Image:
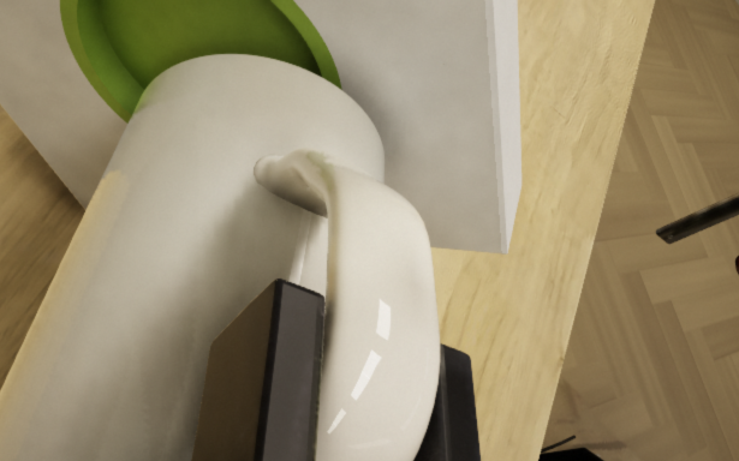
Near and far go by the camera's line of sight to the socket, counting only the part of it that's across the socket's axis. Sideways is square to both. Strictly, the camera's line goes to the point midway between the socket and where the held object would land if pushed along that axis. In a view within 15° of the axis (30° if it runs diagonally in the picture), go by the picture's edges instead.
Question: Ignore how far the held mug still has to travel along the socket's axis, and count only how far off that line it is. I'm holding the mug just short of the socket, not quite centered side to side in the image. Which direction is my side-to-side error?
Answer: Rightward.
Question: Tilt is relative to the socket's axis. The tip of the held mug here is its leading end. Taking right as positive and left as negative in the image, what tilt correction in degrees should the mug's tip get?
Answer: 10°
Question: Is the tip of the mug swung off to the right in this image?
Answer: No.
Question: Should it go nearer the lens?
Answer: Yes
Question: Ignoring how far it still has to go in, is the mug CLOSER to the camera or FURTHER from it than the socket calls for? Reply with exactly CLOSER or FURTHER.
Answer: FURTHER
